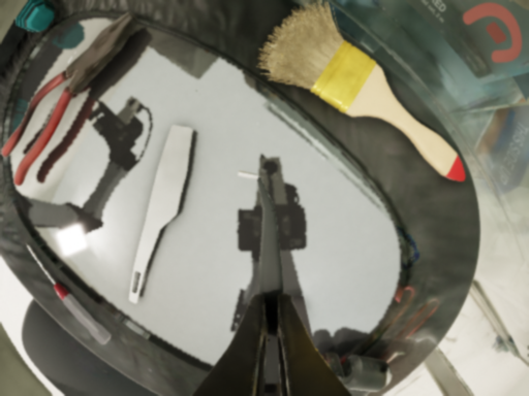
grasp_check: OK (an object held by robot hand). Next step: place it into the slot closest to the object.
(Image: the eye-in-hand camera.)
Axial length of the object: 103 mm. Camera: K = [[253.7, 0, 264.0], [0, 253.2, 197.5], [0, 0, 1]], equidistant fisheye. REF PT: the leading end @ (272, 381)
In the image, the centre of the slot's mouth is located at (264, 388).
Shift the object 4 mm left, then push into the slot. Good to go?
Yes. It's already straight, so go ahead.
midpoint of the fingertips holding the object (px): (271, 303)
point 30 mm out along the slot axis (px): (263, 350)
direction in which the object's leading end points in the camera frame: [0.03, 0.99, 0.16]
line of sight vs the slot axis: 37°
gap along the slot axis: 6 mm
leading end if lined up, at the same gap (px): (264, 381)
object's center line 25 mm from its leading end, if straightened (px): (273, 348)
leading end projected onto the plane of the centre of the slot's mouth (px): (272, 388)
